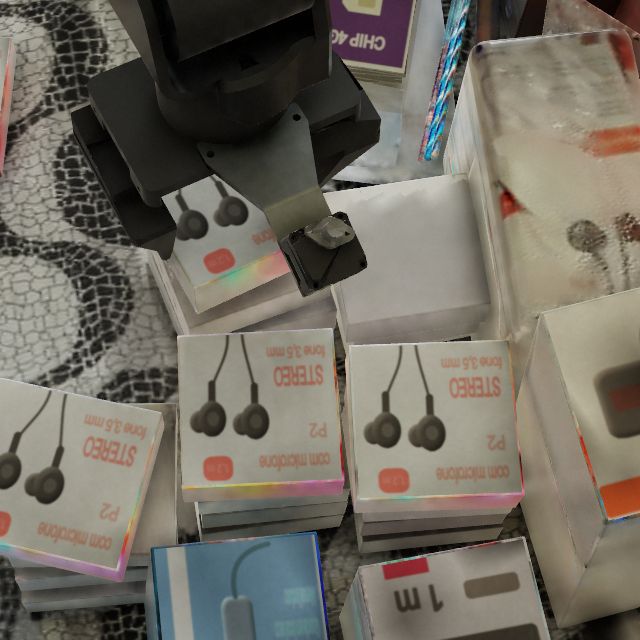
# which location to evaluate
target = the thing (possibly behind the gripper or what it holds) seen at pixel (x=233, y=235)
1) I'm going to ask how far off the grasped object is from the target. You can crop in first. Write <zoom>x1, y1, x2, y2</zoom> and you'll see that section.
<zoom>70, 100, 390, 420</zoom>
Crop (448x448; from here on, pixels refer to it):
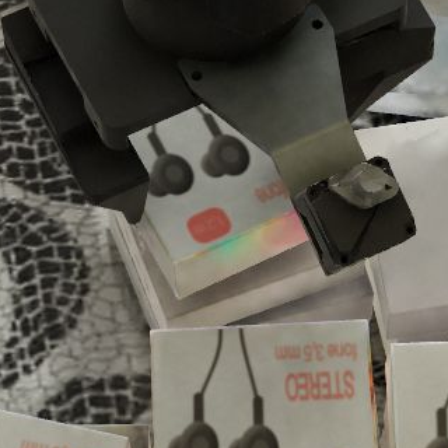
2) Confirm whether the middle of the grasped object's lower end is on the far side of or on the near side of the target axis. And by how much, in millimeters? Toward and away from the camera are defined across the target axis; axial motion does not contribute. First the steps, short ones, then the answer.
Leading end at (228, 173), target at (228, 189)
Gap along the axis ≈ 12.7 mm
Pushed straight on, it lands at (228, 189)
Its miss has a component of 0.2 px to the far side
Scale that way ≈ 2.58 px/mm
Offset = 0.2 / 2.58 = 0.1 mm
Answer: 0.1 mm to the far side
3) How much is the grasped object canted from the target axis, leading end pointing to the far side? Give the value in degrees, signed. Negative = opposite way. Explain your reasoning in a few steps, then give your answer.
Leading end at (228, 173)
20 mm back along its center line: (225, 141)
If it were straight, that would be at (228, 147)
The difference has a component of 6.4 px to the far side
At about 2.66 px/mm, that's 6.4 / 2.66 = 2.4 mm
Its top leans asin(2.4 / 20) = 7° that way, so its leading end points to the near side
Answer: -7
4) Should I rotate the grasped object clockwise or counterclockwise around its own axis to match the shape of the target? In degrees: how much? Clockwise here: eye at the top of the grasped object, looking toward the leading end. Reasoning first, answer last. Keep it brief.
Across its leading end, its midline runs from (130, 217) to (324, 130)
Matched to the target, that would run from (126, 208) to (328, 138)
So it's rolled about 6° counterclockwise
Answer: 6 deg clockwise
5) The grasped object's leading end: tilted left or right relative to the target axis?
Right
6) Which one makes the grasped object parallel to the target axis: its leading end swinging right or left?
Left
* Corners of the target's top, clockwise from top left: (92, 131), (286, 66), (367, 248), (168, 318)
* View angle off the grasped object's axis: 33 deg
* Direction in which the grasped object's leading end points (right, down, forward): [0.00, 0.49, 0.87]
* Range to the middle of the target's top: 78.5 cm
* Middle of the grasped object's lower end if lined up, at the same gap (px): (228, 173)
